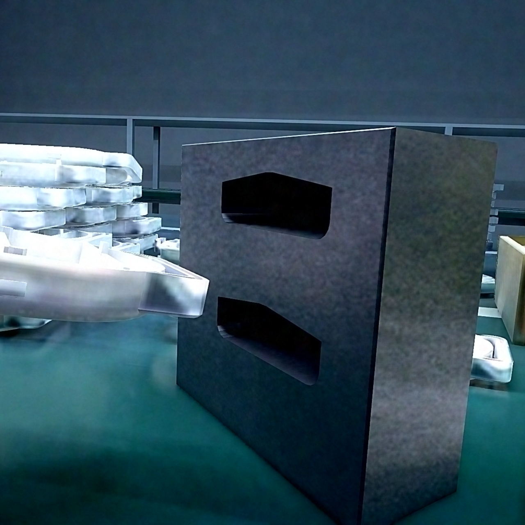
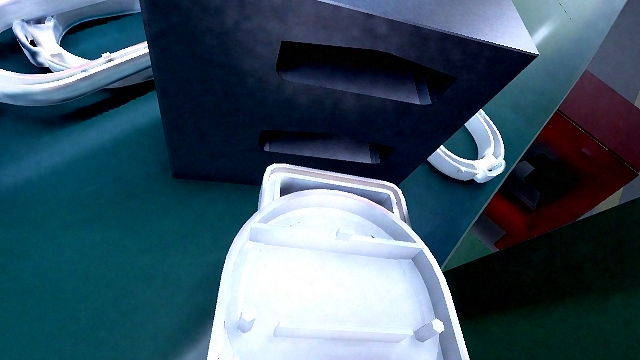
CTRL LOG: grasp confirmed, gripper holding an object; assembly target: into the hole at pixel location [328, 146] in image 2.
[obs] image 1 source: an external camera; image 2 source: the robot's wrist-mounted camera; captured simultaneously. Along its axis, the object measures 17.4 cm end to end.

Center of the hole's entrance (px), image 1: [261, 331]
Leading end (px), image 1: [180, 284]
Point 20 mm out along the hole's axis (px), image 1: [208, 339]
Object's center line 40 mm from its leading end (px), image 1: [41, 264]
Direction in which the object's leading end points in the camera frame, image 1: [0.84, 0.16, 0.51]
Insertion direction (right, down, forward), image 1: [0.83, -0.05, 0.56]
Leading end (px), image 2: [331, 182]
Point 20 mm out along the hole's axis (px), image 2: [331, 187]
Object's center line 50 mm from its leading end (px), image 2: [342, 334]
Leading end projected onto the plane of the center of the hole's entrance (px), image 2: [327, 121]
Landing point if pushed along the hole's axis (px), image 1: [253, 279]
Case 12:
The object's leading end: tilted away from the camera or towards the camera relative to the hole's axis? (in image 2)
Away
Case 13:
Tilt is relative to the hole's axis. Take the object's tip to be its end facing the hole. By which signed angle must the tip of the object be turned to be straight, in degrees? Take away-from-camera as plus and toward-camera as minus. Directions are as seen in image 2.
-12°
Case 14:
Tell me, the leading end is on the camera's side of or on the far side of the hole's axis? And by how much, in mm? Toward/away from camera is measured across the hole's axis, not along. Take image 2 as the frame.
Camera's side, 18 mm
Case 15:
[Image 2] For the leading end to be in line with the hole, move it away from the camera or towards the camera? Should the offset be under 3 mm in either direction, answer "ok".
Away
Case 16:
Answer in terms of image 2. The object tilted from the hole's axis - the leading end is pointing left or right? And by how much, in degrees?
0°
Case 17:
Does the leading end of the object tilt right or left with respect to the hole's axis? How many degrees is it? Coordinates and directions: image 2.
0°
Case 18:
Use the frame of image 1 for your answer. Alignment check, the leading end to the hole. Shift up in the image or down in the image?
Down
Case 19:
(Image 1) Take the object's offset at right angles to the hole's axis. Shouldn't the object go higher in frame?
No
